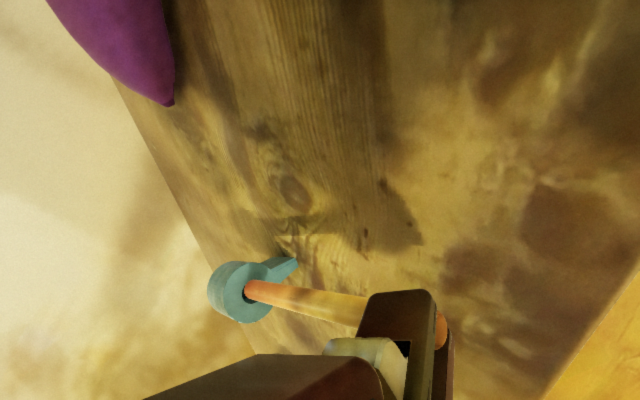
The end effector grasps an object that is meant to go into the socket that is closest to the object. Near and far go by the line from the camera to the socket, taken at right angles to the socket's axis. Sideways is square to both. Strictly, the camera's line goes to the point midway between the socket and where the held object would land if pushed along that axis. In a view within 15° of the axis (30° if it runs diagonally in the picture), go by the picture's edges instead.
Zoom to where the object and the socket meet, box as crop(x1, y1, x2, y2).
crop(200, 240, 300, 340)
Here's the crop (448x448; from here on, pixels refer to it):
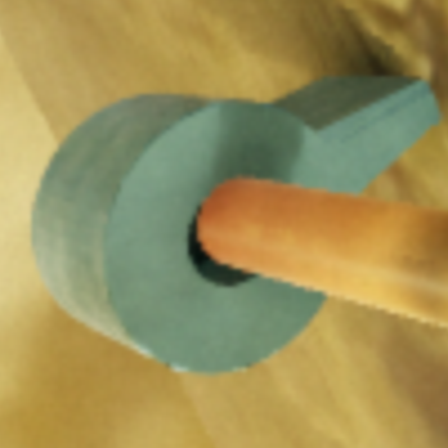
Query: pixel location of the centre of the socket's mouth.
(234, 234)
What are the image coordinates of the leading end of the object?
(230, 219)
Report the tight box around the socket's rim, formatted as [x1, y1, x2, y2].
[187, 184, 278, 286]
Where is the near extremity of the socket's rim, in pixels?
(190, 222)
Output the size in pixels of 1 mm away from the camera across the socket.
6.3
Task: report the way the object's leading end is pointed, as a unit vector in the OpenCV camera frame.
[-0.63, 0.14, 0.76]
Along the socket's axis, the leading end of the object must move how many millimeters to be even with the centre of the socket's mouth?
0.1 mm
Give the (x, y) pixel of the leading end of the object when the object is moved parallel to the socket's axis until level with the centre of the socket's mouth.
(230, 218)
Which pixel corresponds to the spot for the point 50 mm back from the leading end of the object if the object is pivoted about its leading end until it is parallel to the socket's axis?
(419, 268)
